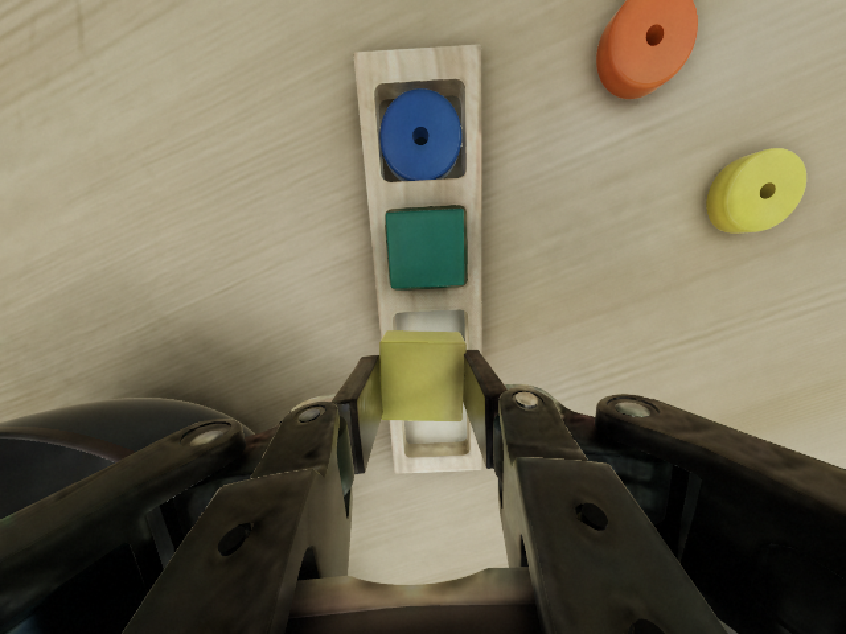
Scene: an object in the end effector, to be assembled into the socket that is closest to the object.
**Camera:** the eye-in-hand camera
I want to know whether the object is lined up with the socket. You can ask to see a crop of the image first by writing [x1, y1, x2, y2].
[350, 280, 500, 430]
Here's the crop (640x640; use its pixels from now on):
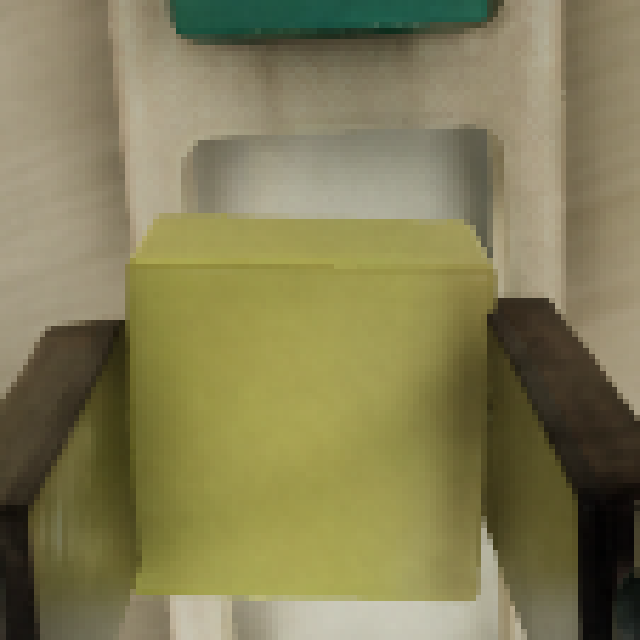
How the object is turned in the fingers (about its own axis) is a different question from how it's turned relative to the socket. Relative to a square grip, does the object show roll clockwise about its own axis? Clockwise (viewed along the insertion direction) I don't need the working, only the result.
yes
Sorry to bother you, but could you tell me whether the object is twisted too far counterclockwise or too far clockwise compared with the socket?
Clockwise
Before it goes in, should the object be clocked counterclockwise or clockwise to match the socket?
counterclockwise
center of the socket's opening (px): [349, 281]
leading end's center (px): [308, 365]
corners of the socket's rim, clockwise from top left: [179, 139], [507, 122], [510, 415], [203, 429]
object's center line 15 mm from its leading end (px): [308, 429]
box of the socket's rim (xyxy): [179, 122, 510, 429]
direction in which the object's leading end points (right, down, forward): [0.00, -0.19, 0.98]
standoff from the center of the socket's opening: 25.9 mm
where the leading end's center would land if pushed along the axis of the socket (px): [310, 280]
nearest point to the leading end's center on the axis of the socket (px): [357, 367]
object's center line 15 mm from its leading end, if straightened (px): [307, 435]
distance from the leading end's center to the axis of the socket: 5.0 mm
